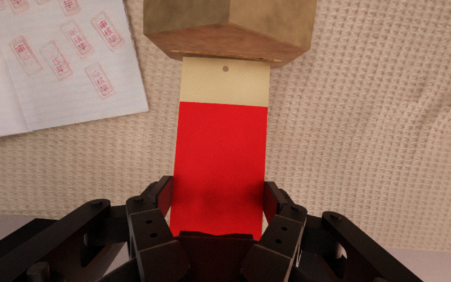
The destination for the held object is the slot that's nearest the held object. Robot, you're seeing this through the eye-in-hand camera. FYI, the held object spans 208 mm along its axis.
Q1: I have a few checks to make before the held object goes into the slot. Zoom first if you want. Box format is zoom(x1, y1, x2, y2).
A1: zoom(80, 20, 330, 270)
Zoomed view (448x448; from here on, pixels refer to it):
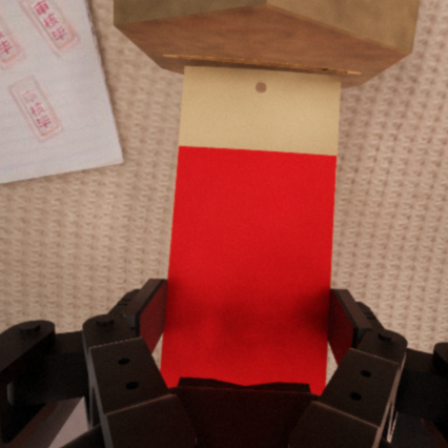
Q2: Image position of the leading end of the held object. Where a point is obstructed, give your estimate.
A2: (263, 70)
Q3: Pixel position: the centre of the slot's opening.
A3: (262, 63)
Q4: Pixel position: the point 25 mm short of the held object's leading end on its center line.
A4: (259, 125)
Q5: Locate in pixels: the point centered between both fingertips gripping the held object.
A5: (248, 305)
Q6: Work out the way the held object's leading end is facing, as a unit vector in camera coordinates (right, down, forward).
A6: [0.06, -1.00, 0.07]
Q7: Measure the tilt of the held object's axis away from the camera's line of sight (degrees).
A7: 63 deg
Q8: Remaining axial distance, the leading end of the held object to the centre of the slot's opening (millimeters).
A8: 1.6 mm
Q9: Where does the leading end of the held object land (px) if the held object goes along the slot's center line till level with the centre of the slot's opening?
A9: (263, 66)
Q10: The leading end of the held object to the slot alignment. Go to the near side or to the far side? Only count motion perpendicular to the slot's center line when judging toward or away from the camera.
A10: Near side
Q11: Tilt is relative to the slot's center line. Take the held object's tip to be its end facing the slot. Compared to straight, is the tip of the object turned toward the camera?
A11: No
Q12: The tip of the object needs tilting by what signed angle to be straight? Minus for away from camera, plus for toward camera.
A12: +14°
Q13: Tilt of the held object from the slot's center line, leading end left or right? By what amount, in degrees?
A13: Left, 1 deg
